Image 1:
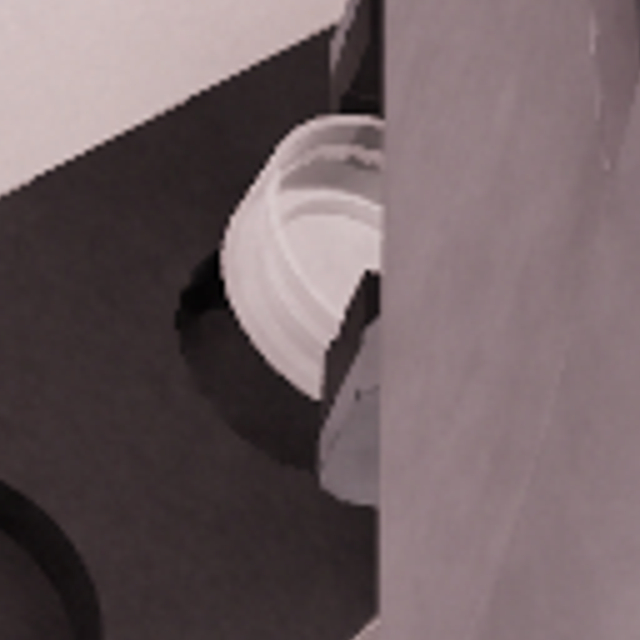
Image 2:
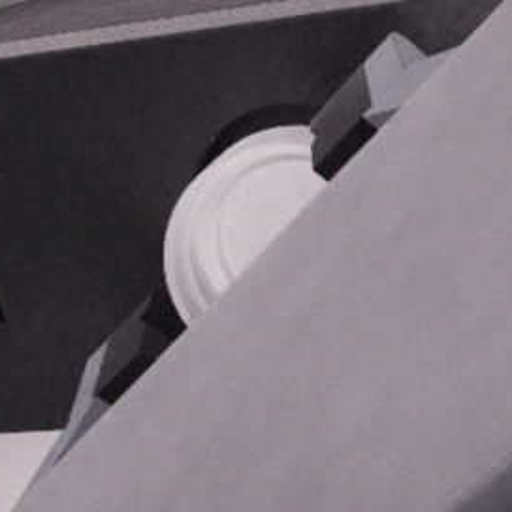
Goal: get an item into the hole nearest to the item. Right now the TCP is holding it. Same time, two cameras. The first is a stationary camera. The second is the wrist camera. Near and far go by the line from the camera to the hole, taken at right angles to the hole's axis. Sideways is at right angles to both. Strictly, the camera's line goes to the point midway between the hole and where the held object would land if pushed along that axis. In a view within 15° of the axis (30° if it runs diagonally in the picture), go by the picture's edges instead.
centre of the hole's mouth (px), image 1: [305, 356]
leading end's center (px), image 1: [347, 302]
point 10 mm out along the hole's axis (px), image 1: [348, 305]
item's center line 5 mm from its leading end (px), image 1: [371, 275]
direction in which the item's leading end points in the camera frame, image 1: [-0.41, 0.46, 0.79]
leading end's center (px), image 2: [302, 237]
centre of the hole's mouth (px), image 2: [296, 210]
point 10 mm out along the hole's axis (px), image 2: [286, 234]
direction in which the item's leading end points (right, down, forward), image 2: [0.16, -0.34, 0.93]
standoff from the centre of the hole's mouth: 12.7 mm
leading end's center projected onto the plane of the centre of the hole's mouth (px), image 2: [314, 206]
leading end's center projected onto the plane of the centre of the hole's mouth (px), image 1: [294, 368]

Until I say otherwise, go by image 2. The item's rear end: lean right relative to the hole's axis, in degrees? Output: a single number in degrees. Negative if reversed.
-1

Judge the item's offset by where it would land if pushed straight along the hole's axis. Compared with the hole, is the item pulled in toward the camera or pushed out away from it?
Pulled in

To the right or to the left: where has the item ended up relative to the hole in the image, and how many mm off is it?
To the right, 2.2 mm

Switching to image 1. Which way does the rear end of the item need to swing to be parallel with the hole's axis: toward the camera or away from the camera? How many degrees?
0°
